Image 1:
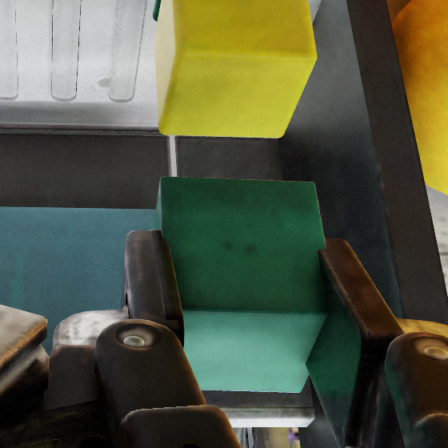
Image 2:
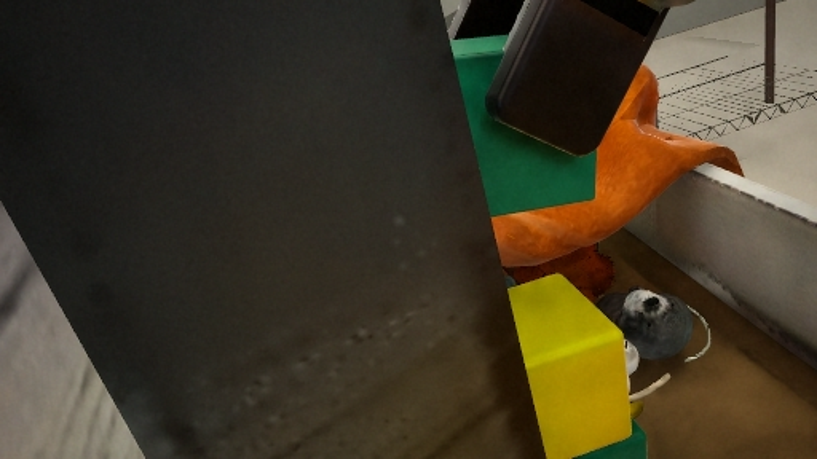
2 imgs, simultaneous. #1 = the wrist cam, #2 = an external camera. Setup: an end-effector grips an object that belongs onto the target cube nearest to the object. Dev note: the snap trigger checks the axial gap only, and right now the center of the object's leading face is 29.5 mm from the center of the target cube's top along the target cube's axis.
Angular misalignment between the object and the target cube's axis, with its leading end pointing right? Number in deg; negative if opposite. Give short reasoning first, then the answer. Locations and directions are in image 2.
Leading end at [494, 191]
20 mm back along its center line: [492, 92]
If it were straight, that would be at [477, 96]
The difference has a component of 14.8 px right
At about 5.27 px/mm, that's 14.8 / 5.27 = 2.8 mm
Its rear end leans asin(2.8 / 20) = 8° that way, so its leading end points left
Answer: -8

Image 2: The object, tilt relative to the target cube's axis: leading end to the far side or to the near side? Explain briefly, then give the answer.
If it were straight, the object would be seen about 67° from end-on
It's seen about 72° from end-on
Its rear end leans 72 - 67 = 5° to the far side, so its leading end points to the near side
Answer: Near side

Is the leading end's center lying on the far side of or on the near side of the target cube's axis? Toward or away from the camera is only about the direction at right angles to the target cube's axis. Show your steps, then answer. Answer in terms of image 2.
Image 2: leading end at [494, 191], target cube at [527, 316]
Image 1: leading end at [226, 224], target cube at [233, 101]
Let g be the gap along the axis, d the offset away from image 2's camera, and s the offset to the right in image 2
s ≈ -2.2 mm
In image 2 it looks 26.1 mm out along the axis: 0.82 g + 0.57 d + 0.01 s = 26.1
In image 1 it looks 24.1 mm out along the axis: 0.82 g - 0.31 d - 0.48 s = 24.1
Solving: g = 29.4 mm, d = 3.5 mm
Answer: Far side

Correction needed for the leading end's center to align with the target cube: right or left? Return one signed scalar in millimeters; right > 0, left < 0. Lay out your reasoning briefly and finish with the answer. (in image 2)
Leading end at [494, 191], target cube at [527, 316]
Gap along the axis ≈ 29.5 mm
Pushed straight on, it lands at [515, 309]
Its miss has a component of 10.0 px left
Scale that way ≈ 4.57 px/mm
Offset = 10.0 / 4.57 = 2.2 mm
Answer: 2.2

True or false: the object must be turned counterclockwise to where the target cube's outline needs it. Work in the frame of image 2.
False

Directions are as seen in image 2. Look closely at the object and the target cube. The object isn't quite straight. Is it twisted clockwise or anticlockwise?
anticlockwise
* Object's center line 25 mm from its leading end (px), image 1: [236, 333]
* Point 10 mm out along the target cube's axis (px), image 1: [237, 140]
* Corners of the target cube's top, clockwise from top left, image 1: [176, 56], [318, 60], [283, 141], [158, 137]
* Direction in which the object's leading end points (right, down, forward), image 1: [0.01, -0.78, 0.62]
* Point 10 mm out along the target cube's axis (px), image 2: [520, 278]
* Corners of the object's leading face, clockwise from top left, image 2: [407, 182], [529, 164], [596, 200], [449, 225]
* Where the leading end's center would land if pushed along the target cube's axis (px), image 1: [215, 104]
